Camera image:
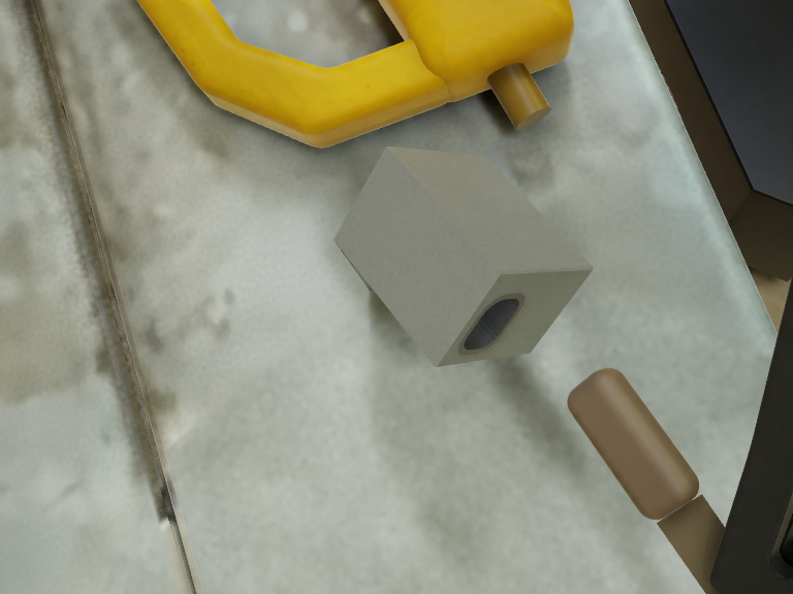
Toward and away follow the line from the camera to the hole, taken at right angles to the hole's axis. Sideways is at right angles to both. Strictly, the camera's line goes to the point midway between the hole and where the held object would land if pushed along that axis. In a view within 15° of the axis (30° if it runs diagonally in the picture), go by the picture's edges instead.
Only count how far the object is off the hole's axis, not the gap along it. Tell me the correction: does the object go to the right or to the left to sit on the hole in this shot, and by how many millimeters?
To the left, 7.9 millimeters
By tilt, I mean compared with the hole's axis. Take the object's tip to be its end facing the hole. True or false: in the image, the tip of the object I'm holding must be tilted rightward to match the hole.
False
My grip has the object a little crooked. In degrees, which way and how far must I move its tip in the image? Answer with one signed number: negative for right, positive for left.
6°
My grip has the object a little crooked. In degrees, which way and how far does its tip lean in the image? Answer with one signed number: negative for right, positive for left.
-6°
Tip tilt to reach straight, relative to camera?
11° away from the camera.
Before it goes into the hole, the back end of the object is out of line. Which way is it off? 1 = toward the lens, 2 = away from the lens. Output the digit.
2
